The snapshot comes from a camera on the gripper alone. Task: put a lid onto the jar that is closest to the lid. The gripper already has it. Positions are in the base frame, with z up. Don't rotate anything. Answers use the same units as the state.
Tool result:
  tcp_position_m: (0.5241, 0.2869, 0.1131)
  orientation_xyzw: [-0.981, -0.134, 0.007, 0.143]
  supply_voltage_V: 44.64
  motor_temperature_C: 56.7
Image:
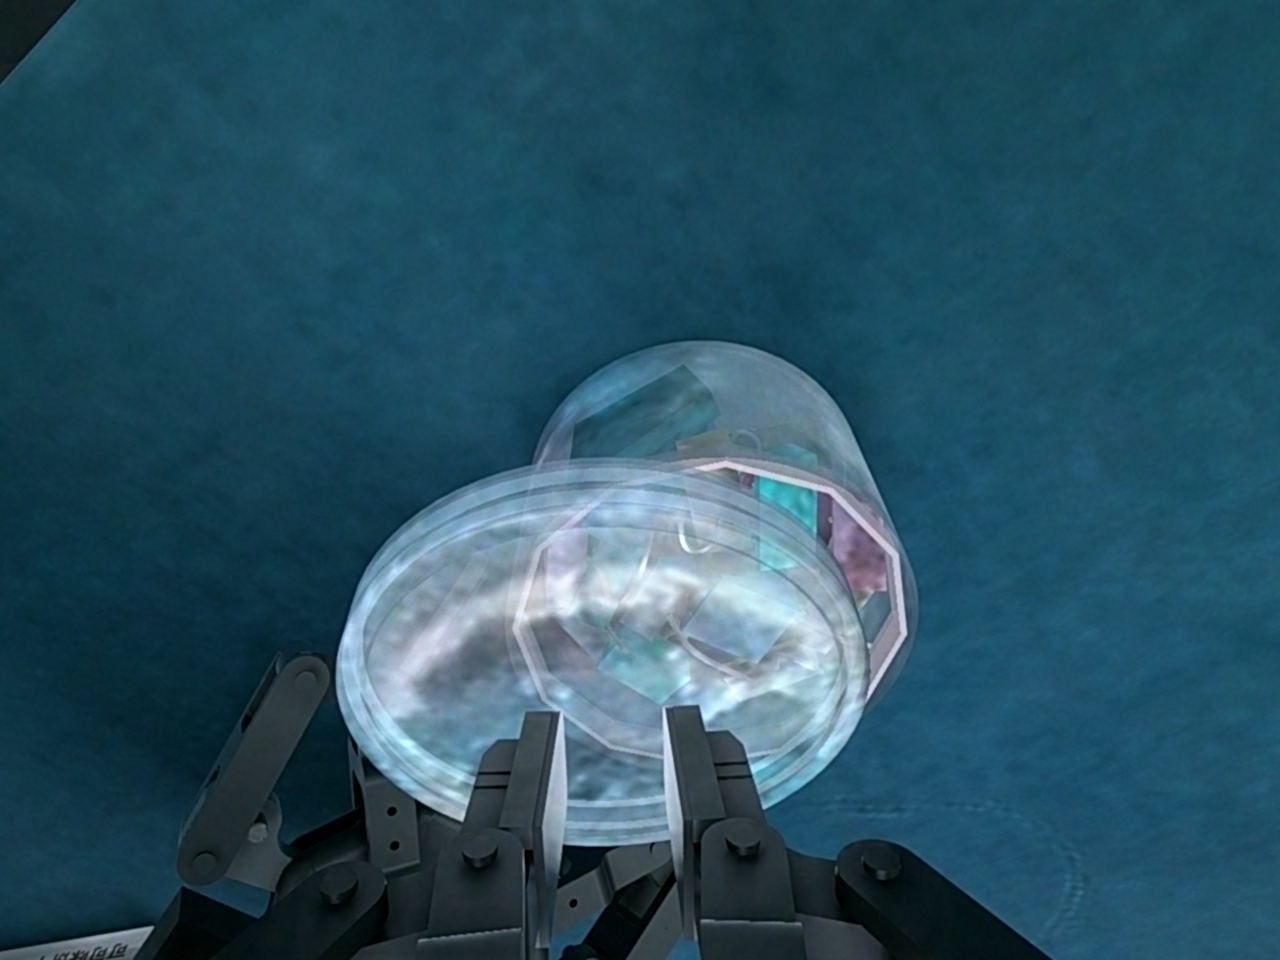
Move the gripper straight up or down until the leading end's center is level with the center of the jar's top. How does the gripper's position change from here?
(0.0000, 0.0000, -0.0259)
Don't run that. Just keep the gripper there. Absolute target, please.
(0.5241, 0.2869, 0.1131)
